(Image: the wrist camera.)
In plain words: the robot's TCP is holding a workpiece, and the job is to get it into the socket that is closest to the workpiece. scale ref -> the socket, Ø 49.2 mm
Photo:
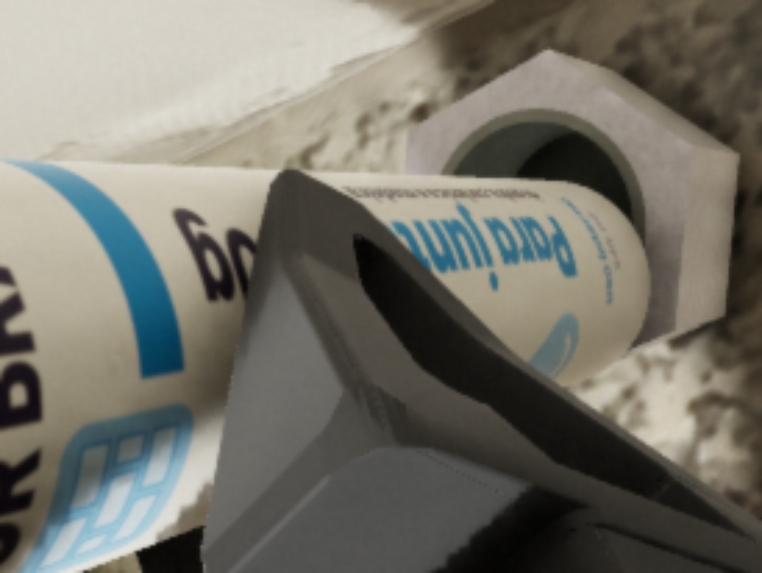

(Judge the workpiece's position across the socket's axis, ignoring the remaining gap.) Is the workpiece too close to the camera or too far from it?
Too close

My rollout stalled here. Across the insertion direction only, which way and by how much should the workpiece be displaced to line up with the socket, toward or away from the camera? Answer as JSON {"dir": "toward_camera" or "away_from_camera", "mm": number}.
{"dir": "away_from_camera", "mm": 5.1}

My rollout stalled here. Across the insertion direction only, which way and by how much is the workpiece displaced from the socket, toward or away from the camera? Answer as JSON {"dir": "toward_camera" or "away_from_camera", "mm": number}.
{"dir": "toward_camera", "mm": 5.1}

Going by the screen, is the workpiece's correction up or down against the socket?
The correction is up on the screen.

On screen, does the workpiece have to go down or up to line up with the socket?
Up
